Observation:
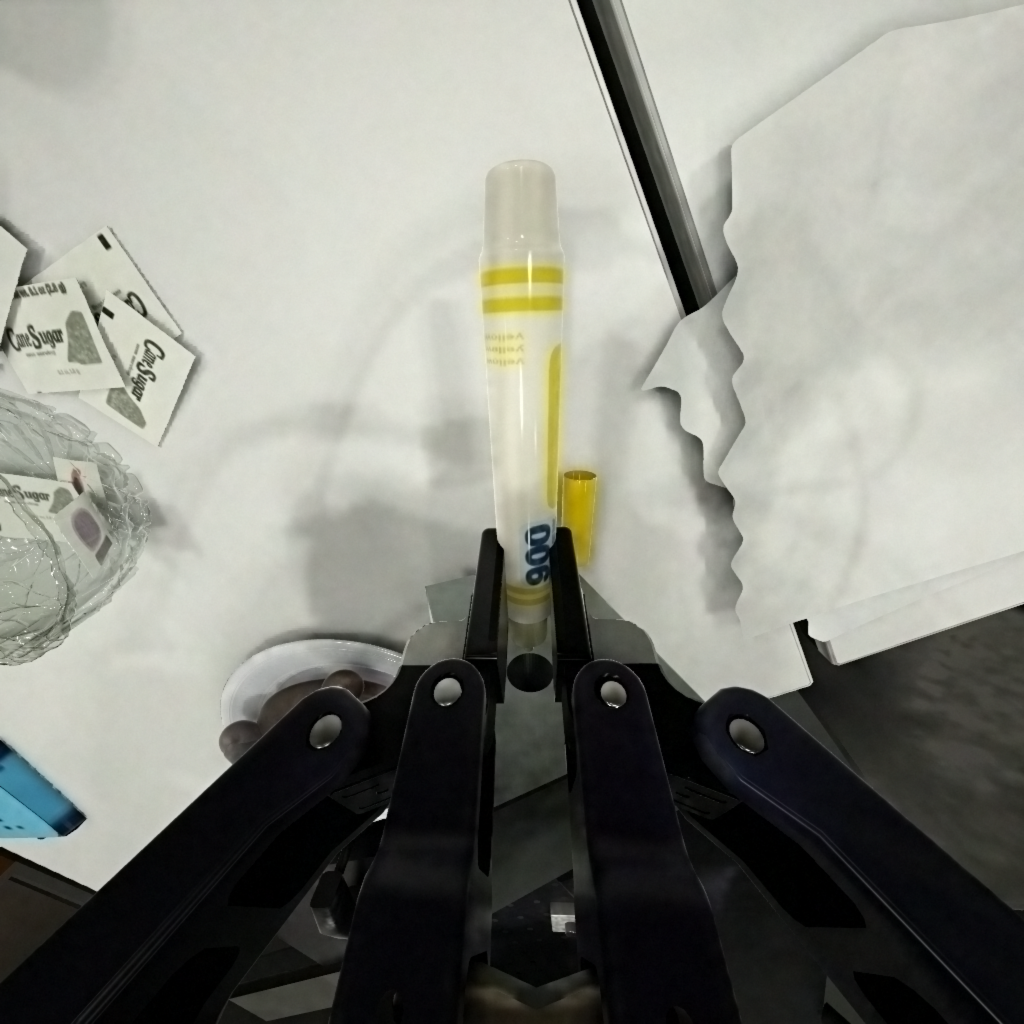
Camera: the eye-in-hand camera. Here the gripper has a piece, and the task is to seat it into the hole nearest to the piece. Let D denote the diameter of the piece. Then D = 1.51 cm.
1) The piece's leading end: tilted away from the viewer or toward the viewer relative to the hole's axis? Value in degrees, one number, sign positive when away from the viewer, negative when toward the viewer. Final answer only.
4.7

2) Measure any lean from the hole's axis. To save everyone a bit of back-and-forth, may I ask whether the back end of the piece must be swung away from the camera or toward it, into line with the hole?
Away

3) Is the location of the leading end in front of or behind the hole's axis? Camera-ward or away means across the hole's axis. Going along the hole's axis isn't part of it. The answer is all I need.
in front

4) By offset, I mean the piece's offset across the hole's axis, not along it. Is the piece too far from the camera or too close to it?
Too close to the camera, by 2.2 mm.
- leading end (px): [528, 649]
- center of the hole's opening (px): [530, 671]
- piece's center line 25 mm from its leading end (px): [527, 589]
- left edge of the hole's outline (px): [506, 671]
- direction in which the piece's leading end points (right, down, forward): [0.04, 0.88, 0.48]
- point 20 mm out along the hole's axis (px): [529, 625]
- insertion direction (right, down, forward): [0.04, 0.91, 0.41]

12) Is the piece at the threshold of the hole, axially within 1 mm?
no
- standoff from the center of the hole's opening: 12.1 mm
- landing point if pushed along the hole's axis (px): [529, 677]
